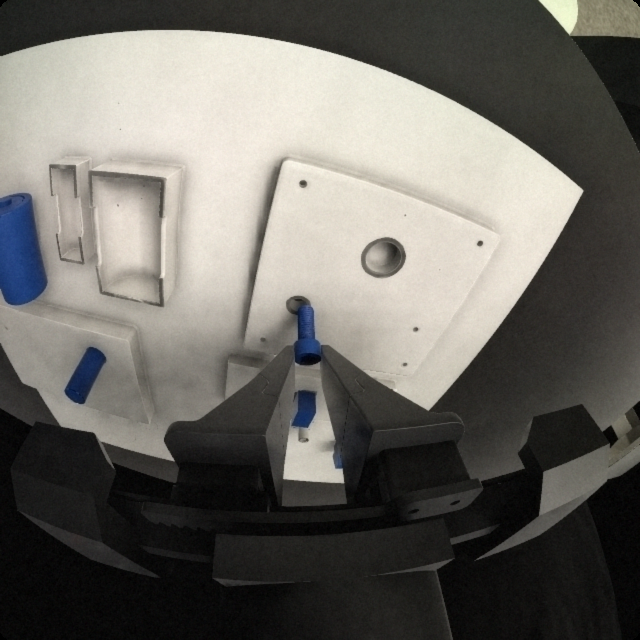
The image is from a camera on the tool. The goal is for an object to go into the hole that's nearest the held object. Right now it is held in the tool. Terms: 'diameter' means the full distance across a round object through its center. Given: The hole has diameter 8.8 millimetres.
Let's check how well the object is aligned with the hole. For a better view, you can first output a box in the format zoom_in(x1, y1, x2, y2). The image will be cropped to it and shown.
zoom_in(260, 280, 360, 380)
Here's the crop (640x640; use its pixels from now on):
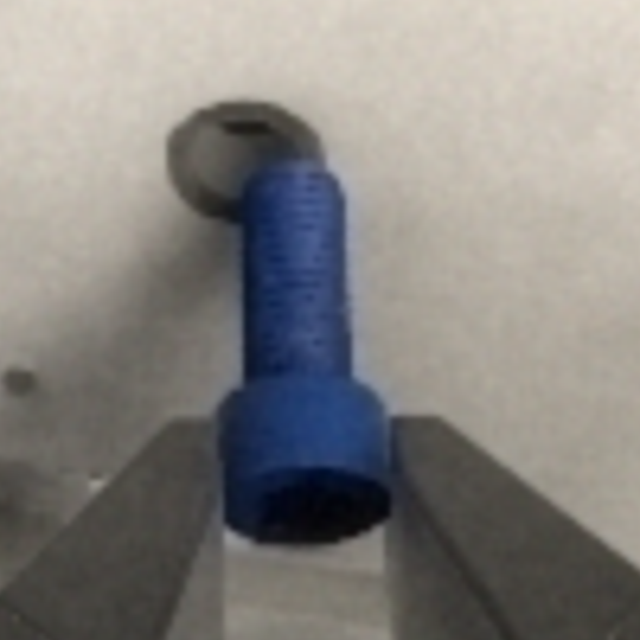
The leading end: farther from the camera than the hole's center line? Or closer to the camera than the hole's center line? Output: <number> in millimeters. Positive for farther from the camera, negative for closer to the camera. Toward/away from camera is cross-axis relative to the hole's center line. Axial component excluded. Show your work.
Leading end at (292, 191), hole at (246, 164)
Gap along the axis ≈ 3.5 mm
Pushed straight in, it lands at (292, 164)
Its miss has a component of 0.0 px farther from the camera
Scale that way ≈ 9.89 px/mm
Offset = 0.0 / 9.89 = 0.0 mm
So: 0.0
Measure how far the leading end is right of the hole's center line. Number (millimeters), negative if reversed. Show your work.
Leading end at (292, 191), hole at (246, 164)
Gap along the axis ≈ 3.5 mm
Pushed straight in, it lands at (292, 164)
Its miss has a component of 46.0 px right
Scale that way ≈ 12.47 px/mm
Offset = 46.0 / 12.47 = 3.7 mm
So: 3.7
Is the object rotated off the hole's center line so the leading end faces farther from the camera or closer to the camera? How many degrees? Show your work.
If it were straight, the object would be seen about 38° from end-on
It's seen about 53° from end-on
Its tail end leans 53 - 38 = 15° farther from the camera, so its leading end points closer to the camera
So: Closer, 15 deg
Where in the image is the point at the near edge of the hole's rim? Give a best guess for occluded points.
(246, 119)
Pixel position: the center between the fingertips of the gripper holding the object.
(317, 453)
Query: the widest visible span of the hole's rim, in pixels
110 px
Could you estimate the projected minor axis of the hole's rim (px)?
87 px
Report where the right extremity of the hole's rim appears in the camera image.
(301, 164)
